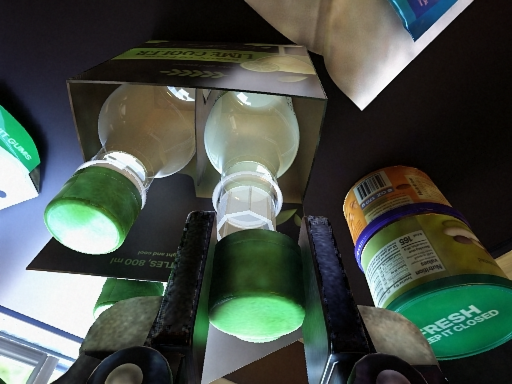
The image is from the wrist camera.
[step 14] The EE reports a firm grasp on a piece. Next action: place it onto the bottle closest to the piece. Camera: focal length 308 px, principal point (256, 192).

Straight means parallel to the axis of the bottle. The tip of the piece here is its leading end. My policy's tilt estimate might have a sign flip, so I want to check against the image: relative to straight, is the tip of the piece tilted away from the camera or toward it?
The tip is tilted toward the camera.
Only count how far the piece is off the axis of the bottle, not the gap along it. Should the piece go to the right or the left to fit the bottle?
It should go to the left.
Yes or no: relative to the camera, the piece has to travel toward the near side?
No
